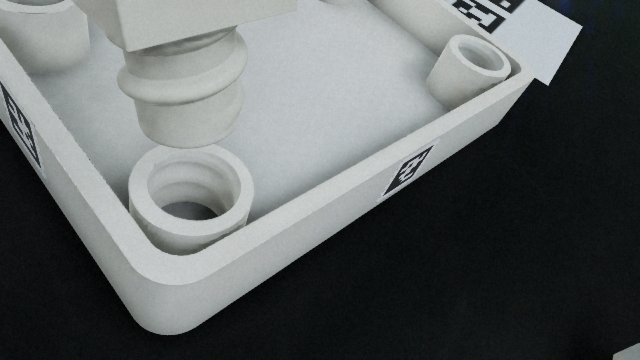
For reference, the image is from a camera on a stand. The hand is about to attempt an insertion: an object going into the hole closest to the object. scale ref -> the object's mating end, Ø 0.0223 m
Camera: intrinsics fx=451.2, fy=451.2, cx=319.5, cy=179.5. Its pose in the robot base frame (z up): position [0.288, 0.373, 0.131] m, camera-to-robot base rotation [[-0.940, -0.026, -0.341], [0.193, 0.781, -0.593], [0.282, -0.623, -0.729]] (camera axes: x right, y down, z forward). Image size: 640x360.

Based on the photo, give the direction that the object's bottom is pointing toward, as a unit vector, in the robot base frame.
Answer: [-0.17, 0.16, -0.97]
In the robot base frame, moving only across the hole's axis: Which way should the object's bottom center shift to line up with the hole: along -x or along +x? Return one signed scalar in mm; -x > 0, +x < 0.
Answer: 3.6
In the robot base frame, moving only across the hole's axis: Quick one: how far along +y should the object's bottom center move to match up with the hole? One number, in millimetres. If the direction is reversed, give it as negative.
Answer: -7.6
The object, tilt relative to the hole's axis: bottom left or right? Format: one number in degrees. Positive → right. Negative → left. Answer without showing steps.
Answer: 11
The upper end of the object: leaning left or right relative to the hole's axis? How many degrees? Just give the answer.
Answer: 11 degrees left
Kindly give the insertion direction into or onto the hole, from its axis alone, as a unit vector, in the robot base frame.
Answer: [0.00, 0.00, -1.00]
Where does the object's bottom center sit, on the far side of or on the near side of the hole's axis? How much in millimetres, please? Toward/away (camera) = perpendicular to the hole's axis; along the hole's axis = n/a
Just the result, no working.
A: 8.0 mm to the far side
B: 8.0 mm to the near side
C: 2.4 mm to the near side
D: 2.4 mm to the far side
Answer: B
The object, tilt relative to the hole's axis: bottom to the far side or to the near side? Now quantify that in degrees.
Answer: 9 degrees to the near side
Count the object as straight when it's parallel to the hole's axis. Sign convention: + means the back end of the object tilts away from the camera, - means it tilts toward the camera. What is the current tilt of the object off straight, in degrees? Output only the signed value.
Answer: +9
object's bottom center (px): (190, 121)
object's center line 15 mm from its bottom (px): (182, 55)
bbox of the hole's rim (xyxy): [147, 150, 240, 220]
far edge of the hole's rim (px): (199, 150)
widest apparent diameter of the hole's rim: 93 px
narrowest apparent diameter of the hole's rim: 69 px
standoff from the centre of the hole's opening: 30.5 mm
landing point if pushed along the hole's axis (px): (182, 206)
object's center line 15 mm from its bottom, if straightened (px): (196, 63)
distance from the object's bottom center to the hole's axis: 8.4 mm
